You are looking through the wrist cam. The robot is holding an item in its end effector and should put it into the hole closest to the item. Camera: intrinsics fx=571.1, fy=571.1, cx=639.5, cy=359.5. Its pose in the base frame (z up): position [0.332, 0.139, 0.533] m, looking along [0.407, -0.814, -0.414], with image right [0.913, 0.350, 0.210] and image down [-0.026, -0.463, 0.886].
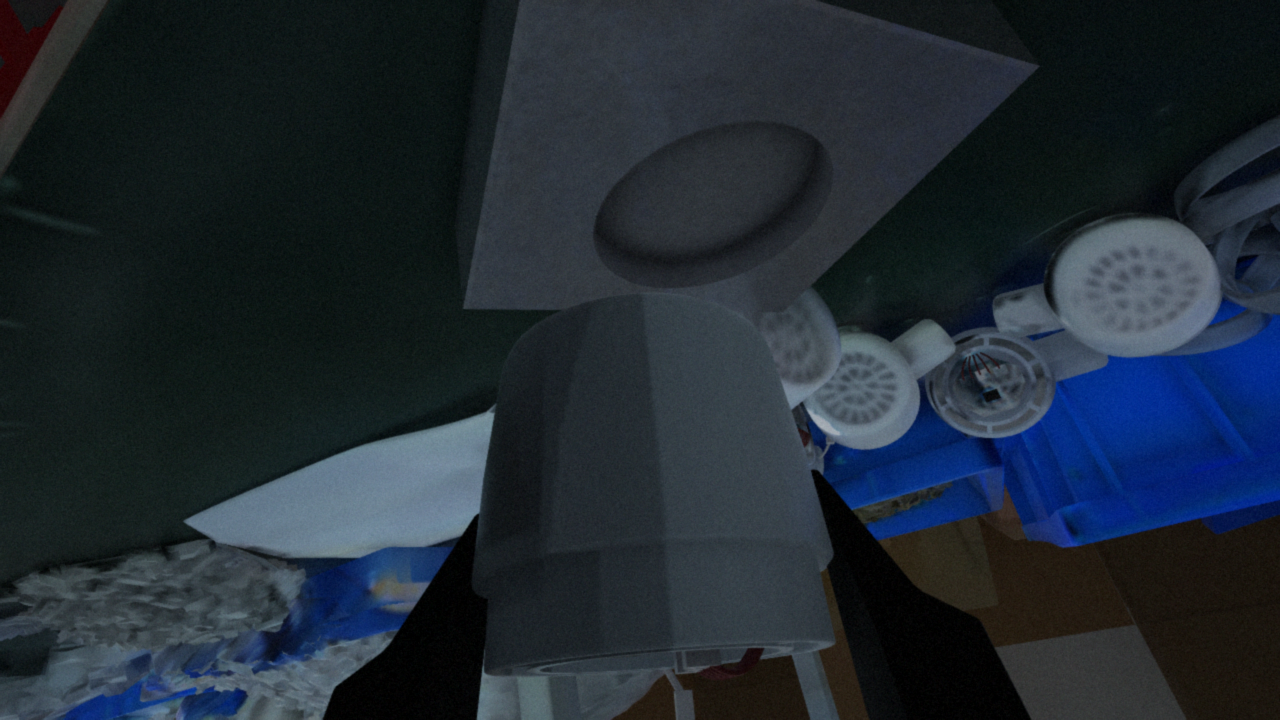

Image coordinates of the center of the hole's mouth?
[712, 219]
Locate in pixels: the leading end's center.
[636, 363]
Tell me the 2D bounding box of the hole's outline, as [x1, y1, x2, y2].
[593, 121, 832, 288]
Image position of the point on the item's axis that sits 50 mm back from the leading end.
[657, 624]
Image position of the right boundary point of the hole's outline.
[832, 183]
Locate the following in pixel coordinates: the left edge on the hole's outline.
[597, 255]
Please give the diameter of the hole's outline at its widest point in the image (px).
252 px
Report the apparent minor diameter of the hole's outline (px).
148 px
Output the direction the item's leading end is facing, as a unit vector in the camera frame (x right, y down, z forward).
[-0.07, -0.85, 0.51]
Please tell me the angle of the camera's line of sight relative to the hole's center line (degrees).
54.4°
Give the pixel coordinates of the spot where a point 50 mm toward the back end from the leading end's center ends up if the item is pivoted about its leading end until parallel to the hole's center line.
[696, 619]
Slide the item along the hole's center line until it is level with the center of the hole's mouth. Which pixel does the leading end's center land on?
[603, 223]
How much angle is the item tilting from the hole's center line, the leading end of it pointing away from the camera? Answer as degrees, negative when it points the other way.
7.5
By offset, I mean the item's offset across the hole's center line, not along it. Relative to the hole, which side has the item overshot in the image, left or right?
Left
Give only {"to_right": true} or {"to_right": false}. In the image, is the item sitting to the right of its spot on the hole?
{"to_right": false}
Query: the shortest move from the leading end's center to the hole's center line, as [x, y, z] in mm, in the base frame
[27.5, 4.5, 0.0]
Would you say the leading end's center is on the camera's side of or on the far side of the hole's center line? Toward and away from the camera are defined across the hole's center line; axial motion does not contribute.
Camera's side
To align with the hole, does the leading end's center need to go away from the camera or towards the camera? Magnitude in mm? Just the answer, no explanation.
Away, 11 mm
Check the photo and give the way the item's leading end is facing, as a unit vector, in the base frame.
[0.17, -0.05, -0.99]
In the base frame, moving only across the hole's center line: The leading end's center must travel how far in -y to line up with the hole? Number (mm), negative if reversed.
-4
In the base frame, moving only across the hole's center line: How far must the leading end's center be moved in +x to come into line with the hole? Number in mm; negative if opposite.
27
